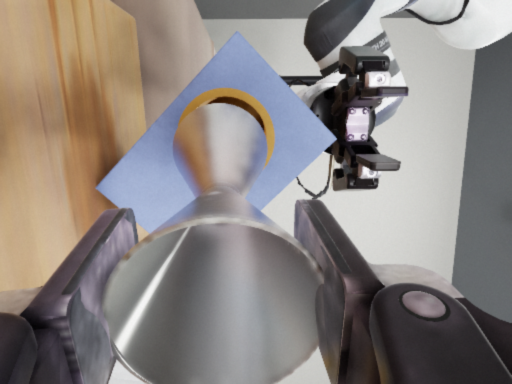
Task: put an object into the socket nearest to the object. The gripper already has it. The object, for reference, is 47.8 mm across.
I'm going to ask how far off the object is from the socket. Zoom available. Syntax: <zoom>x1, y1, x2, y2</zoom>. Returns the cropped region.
<zoom>30, 74, 340, 384</zoom>
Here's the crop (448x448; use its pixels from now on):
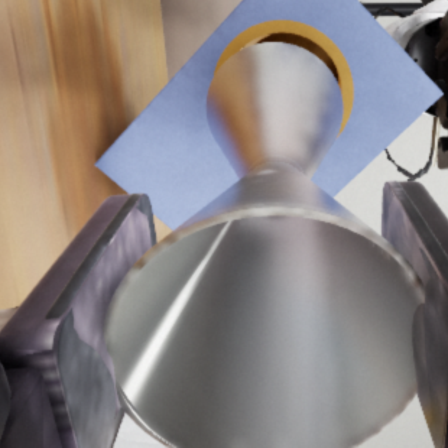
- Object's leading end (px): [275, 111]
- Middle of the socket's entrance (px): [283, 93]
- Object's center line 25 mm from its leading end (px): [275, 133]
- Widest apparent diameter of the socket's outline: 120 px
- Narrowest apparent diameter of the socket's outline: 117 px
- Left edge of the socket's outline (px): [224, 94]
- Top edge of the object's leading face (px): [273, 41]
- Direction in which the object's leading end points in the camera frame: [-0.10, -0.38, 0.92]
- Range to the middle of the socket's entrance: 20.1 cm
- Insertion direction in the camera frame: [-0.01, -0.29, 0.96]

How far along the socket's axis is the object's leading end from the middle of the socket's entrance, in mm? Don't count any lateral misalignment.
Unclear when looking along the axis: probably 16 to 37 mm. A side view would help.
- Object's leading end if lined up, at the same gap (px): [276, 105]
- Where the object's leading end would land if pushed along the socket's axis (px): [282, 98]

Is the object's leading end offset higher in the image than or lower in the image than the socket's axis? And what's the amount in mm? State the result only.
2 mm lower

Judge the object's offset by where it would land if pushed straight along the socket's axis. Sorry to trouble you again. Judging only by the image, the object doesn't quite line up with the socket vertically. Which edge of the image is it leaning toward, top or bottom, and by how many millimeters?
Bottom, 2 mm

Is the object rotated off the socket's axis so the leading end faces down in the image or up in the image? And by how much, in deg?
6 degrees up

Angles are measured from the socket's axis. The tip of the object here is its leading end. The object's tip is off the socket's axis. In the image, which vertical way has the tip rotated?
Up

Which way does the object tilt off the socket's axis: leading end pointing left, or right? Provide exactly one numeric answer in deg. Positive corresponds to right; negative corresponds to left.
-5

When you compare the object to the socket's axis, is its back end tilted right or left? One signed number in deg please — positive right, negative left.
+5
